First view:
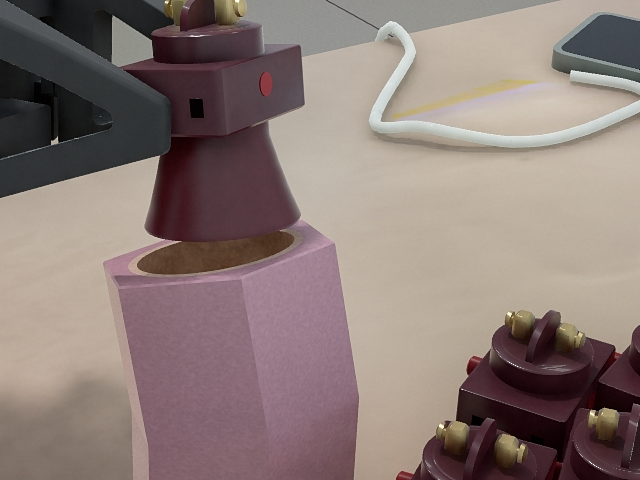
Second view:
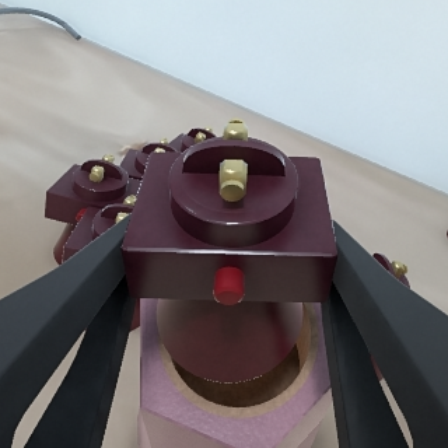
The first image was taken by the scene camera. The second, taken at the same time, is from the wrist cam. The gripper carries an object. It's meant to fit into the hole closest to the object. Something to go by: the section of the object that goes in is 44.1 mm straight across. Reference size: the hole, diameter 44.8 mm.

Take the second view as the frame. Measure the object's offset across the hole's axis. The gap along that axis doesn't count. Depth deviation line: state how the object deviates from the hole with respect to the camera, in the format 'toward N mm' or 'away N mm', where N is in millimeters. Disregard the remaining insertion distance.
away 2 mm
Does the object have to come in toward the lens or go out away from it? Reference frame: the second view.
in
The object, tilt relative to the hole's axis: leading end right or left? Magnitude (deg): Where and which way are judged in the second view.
right, 1 degree
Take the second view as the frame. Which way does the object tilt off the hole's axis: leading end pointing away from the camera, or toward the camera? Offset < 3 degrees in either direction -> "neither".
toward
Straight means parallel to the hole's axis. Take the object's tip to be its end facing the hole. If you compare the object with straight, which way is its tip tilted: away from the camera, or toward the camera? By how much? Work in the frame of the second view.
Toward the camera, 5 degrees
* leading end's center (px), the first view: (223, 221)
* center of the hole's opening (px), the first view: (215, 251)
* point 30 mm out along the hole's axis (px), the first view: (197, 147)
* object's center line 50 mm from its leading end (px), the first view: (208, 44)
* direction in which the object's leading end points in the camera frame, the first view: [0.07, 0.97, 0.25]
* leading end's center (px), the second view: (230, 306)
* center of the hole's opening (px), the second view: (239, 324)
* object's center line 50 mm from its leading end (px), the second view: (233, 187)
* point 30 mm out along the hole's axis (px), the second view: (244, 273)
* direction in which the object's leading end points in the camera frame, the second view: [-0.05, 0.82, 0.57]
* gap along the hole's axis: 8 mm
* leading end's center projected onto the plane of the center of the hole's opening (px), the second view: (229, 318)
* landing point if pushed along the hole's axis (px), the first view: (227, 247)
